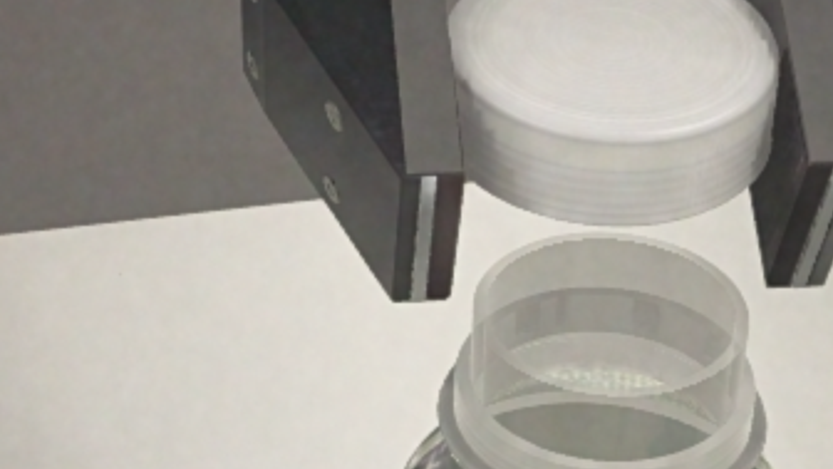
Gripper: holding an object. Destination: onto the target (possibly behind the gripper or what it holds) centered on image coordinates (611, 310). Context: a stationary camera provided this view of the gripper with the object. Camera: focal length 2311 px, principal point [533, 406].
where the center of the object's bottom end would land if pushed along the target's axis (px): [588, 321]
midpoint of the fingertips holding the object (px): [623, 239]
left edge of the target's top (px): [471, 298]
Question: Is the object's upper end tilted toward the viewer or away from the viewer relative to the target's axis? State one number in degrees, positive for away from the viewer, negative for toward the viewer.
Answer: -3
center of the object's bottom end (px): [604, 125]
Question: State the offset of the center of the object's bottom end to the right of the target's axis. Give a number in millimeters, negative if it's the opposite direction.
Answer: -2.7
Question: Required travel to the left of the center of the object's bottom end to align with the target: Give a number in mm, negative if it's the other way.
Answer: -2.7
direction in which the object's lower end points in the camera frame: [-0.05, 0.74, 0.67]
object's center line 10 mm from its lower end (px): [610, 52]
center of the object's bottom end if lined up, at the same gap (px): [628, 115]
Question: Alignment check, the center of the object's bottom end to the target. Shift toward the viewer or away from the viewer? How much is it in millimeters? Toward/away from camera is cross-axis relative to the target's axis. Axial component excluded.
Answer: away, 2.7 mm
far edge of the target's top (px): [617, 231]
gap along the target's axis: 28.5 mm
